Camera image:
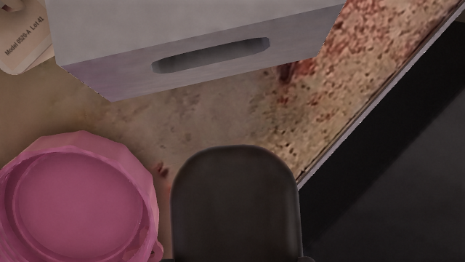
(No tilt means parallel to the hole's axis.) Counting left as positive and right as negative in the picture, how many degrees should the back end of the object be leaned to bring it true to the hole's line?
-9°
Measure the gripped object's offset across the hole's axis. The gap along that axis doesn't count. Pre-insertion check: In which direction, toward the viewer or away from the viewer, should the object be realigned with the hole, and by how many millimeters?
Away from the viewer, 9.6 mm
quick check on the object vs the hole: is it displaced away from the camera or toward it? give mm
toward the camera, 9.6 mm
